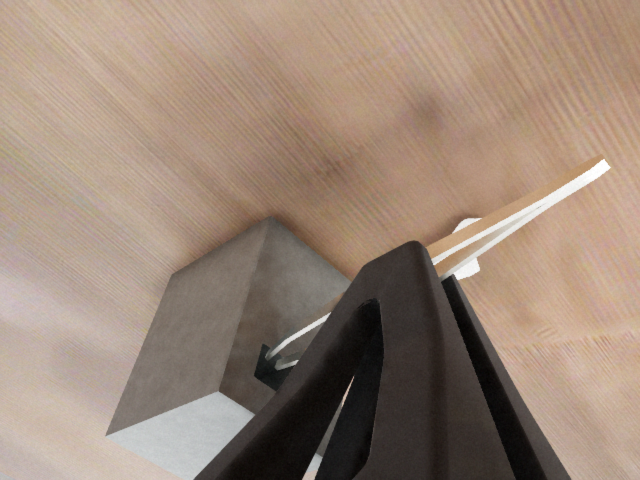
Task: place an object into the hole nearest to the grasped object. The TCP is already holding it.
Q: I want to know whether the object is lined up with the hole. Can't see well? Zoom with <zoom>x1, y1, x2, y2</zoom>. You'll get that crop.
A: <zoom>240, 300, 360, 420</zoom>
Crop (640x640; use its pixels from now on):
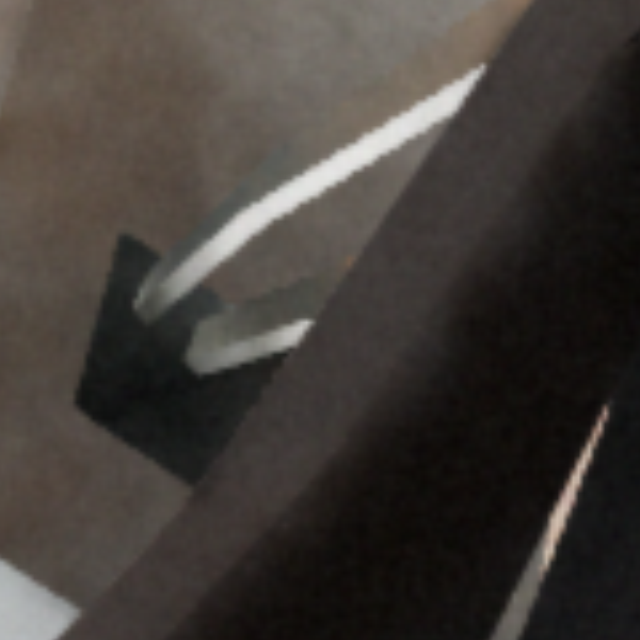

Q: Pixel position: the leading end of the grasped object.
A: (174, 323)

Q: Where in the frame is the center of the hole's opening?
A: (185, 376)

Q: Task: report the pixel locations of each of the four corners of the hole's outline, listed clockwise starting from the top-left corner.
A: (121, 227), (291, 347), (251, 526), (72, 407)

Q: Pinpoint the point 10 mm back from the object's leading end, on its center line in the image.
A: (341, 222)

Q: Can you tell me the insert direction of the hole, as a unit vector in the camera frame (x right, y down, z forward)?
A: [-0.71, 0.38, 0.59]

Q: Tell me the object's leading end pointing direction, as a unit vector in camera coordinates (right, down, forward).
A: [-0.72, 0.50, 0.48]

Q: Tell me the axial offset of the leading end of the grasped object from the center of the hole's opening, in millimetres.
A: 1.4

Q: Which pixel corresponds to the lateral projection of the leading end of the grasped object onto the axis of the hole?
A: (207, 367)

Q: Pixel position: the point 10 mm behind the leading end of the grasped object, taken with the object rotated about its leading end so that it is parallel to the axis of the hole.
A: (338, 255)

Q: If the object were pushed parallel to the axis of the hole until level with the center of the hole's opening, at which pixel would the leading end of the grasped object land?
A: (152, 332)

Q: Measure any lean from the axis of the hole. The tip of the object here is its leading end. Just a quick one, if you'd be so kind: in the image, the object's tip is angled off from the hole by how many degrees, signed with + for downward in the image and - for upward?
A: +7°

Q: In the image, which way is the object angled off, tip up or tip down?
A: Tip down

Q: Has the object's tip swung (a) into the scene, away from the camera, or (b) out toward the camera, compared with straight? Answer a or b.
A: b

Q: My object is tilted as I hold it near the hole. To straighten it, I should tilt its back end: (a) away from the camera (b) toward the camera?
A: b

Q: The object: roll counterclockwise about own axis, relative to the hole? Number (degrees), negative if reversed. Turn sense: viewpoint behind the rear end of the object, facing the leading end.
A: -15
